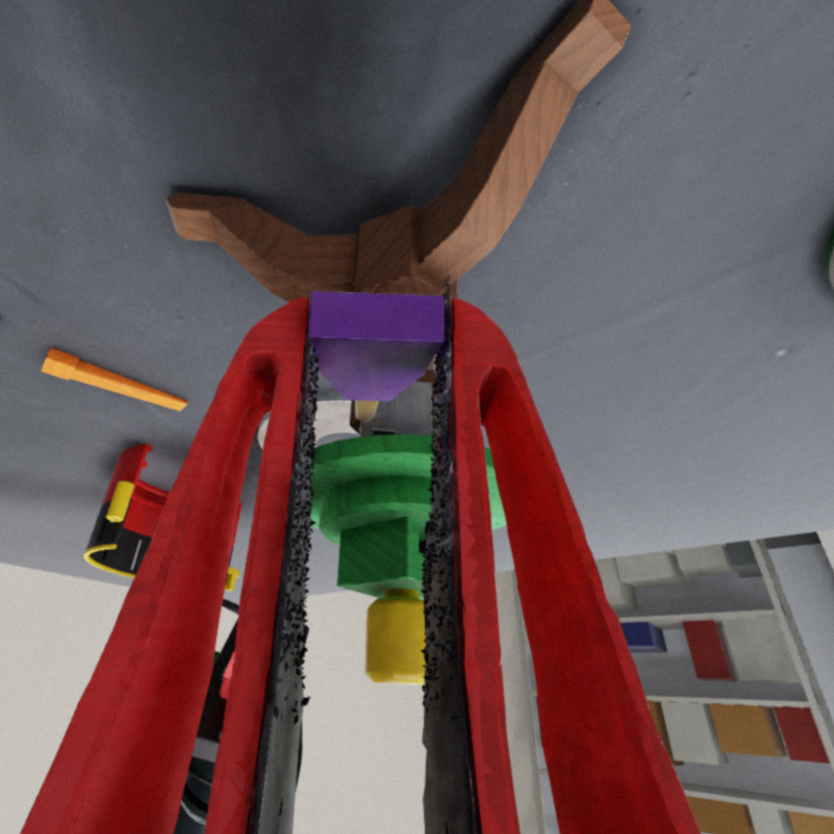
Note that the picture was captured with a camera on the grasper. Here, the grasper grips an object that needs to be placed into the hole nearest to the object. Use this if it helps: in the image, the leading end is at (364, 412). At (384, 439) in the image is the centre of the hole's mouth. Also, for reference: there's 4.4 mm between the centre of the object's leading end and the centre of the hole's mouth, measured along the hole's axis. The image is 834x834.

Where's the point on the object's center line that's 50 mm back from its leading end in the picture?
(370, 366)
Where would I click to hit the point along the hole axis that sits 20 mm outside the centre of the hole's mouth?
(393, 401)
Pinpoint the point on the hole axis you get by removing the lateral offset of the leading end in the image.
(385, 432)
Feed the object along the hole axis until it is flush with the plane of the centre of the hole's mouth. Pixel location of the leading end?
(363, 420)
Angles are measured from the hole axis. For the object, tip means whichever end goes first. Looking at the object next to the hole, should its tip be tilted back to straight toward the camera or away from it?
Its tip should be tilted back toward the camera.
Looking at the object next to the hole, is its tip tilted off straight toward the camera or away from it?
Its tip is tilted off away from the camera.
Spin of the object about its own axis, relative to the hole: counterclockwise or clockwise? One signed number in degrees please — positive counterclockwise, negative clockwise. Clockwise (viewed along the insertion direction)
2
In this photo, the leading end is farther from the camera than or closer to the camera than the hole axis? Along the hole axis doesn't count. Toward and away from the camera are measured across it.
farther
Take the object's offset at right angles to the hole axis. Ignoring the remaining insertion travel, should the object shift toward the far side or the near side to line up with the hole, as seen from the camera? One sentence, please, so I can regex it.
It should shift toward the near side.
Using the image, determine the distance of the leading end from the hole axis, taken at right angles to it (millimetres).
7.9 mm
